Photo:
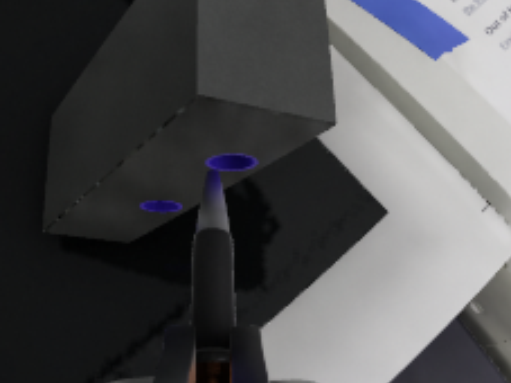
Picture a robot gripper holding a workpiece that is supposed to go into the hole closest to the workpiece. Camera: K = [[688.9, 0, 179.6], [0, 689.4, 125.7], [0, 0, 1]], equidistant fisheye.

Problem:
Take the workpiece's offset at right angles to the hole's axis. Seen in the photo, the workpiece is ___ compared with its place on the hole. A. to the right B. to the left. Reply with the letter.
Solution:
B
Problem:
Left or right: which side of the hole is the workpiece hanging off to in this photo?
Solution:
left
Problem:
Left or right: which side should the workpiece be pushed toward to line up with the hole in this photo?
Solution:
right
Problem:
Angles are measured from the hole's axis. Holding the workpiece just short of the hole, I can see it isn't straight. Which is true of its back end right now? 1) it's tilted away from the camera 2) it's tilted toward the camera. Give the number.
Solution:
2
